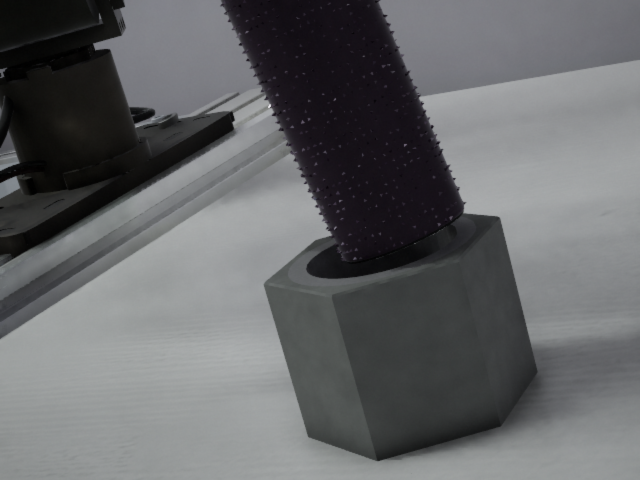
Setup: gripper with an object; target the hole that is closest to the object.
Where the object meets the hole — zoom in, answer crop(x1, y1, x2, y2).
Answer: crop(150, 0, 520, 370)
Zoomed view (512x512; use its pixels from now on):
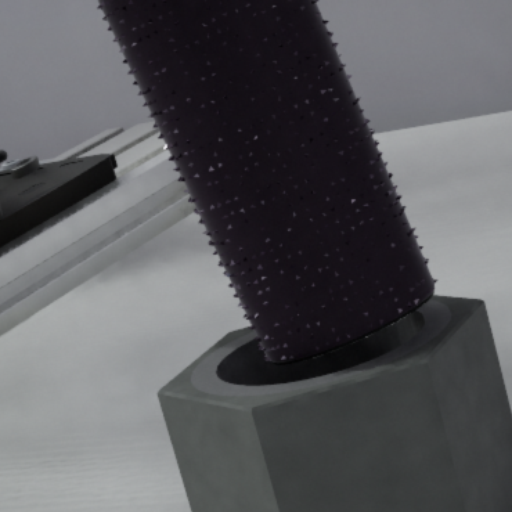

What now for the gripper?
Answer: Swing the object's tail end 9° right and 6° towards the camera, pivoting on its bottom. Shift the object 7.1 mm left and 5.9 mm away from the camera. Then slide it straight in.

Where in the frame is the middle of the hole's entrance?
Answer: (320, 344)

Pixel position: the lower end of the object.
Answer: (353, 327)

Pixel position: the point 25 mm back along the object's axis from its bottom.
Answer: (300, 208)

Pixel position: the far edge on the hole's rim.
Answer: (313, 317)

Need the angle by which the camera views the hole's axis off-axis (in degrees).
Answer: 74

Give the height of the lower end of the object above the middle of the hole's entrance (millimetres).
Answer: 3.3

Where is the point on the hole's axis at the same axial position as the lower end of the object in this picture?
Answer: (315, 329)

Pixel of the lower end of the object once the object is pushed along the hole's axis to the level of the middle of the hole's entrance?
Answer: (357, 343)

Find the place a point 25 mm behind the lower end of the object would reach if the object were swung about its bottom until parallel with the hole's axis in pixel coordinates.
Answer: (321, 203)
